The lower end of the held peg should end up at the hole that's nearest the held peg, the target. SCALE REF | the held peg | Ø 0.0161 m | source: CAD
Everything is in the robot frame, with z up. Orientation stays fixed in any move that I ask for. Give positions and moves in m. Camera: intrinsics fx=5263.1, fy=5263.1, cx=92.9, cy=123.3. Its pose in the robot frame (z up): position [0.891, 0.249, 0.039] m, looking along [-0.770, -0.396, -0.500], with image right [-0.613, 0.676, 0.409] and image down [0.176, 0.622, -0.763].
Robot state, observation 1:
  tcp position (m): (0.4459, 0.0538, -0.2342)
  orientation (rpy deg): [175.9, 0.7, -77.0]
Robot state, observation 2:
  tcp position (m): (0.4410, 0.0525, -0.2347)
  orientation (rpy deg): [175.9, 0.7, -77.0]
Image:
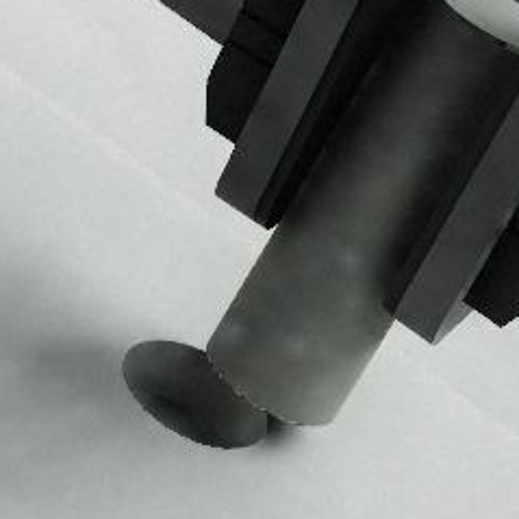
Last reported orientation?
[175.9, 0.7, -77.0]
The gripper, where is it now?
(0.4410, 0.0525, -0.2347)
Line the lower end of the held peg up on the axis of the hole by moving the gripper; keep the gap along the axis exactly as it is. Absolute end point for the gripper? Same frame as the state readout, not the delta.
(0.4462, 0.0478, -0.2347)
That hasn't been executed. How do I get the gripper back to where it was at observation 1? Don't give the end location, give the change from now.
(0.0049, 0.0013, 0.0005)
